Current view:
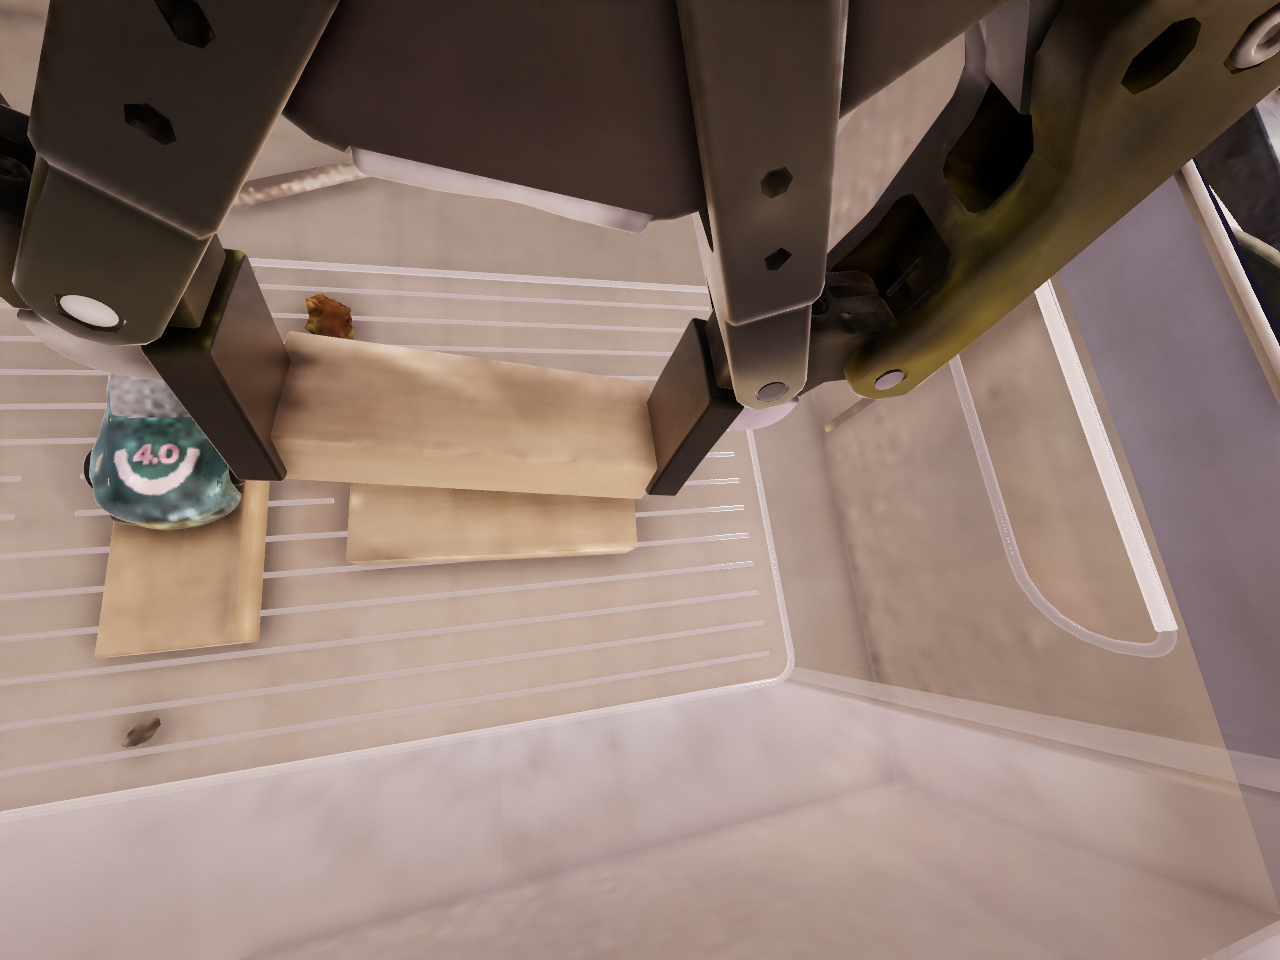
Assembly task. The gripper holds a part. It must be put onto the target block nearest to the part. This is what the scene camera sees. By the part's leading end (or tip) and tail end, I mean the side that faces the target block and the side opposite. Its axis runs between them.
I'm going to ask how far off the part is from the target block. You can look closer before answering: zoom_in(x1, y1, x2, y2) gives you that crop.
zoom_in(30, 110, 690, 770)
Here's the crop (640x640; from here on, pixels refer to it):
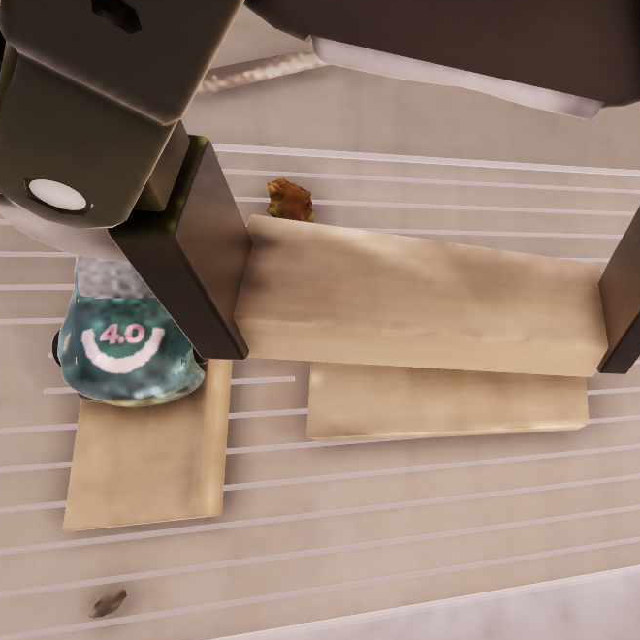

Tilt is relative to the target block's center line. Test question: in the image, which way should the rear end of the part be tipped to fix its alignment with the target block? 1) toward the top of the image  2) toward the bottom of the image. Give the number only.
2

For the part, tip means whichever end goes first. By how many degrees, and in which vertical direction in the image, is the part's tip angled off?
16° down

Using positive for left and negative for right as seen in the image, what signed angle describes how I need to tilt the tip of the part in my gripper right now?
-5°

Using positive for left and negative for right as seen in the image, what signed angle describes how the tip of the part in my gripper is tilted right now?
5°

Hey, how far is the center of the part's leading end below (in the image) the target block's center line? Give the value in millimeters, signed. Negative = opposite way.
-10.1

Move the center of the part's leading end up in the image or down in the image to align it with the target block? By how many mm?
10.1 mm down

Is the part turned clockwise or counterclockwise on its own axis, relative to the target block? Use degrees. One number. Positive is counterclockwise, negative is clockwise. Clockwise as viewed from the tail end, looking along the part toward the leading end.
-2

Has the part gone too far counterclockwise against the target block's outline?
No

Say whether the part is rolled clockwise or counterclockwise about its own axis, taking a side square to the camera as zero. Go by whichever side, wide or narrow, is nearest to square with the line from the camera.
Counterclockwise
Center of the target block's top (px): (457, 387)
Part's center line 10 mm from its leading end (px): (441, 297)
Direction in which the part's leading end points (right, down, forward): [-0.33, 0.50, 0.80]
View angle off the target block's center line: 12°
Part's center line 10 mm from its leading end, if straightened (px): (436, 308)
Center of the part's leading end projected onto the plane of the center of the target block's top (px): (442, 351)
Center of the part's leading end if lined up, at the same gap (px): (456, 365)
